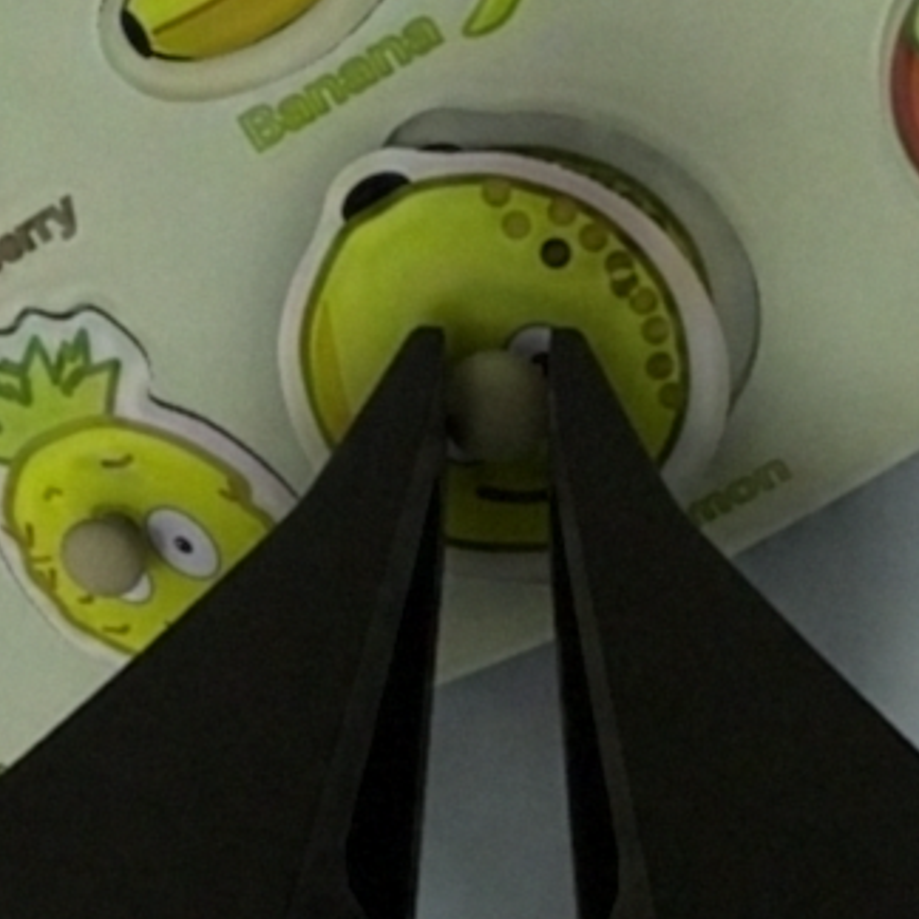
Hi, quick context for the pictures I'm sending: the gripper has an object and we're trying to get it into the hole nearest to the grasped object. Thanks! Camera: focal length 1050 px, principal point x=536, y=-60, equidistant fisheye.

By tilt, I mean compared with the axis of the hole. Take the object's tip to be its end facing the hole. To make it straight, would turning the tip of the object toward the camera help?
Yes

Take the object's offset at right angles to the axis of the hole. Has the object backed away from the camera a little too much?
Yes

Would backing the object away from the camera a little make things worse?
Yes

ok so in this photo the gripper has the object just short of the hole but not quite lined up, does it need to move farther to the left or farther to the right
farther to the right

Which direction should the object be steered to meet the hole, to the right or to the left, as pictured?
It should be steered to the right.

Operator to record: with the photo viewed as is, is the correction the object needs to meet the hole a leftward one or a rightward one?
Rightward
